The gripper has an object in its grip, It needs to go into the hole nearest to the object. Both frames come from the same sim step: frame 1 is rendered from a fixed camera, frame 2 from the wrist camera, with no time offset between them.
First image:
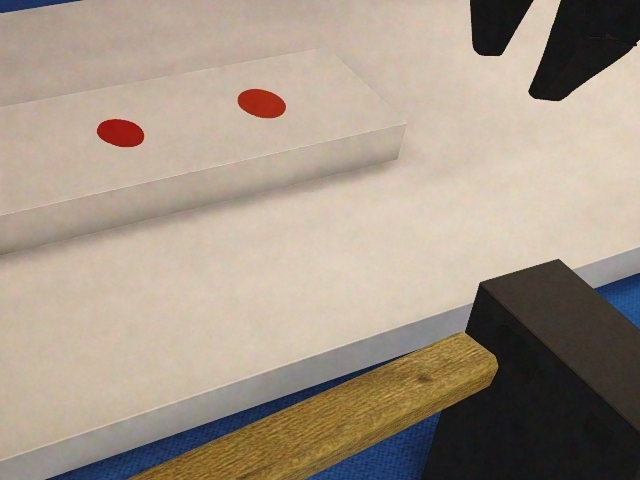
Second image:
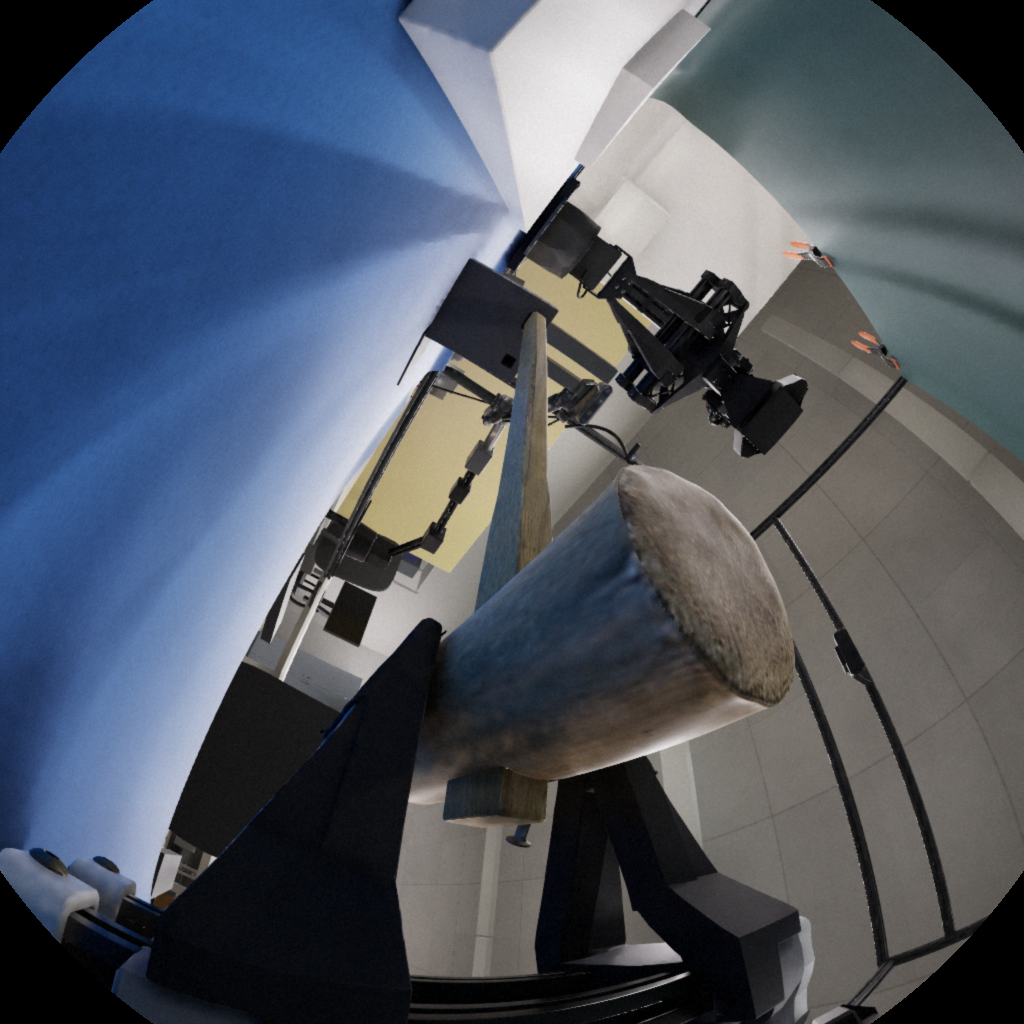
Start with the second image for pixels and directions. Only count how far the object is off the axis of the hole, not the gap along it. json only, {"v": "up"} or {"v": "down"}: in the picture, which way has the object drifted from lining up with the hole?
{"v": "up"}
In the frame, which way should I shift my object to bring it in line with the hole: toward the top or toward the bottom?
bottom
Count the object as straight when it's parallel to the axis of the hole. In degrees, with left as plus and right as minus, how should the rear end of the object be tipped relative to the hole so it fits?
-3°
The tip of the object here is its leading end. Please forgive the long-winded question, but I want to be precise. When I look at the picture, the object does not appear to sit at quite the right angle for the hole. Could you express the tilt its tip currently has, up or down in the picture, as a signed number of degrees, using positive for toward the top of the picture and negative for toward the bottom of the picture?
+9°
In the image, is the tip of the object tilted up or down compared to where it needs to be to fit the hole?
up
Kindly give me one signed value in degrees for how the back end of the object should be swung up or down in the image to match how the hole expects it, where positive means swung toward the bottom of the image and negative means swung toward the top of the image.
-9°
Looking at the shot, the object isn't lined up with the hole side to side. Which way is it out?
Right
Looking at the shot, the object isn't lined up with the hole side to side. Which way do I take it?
Left
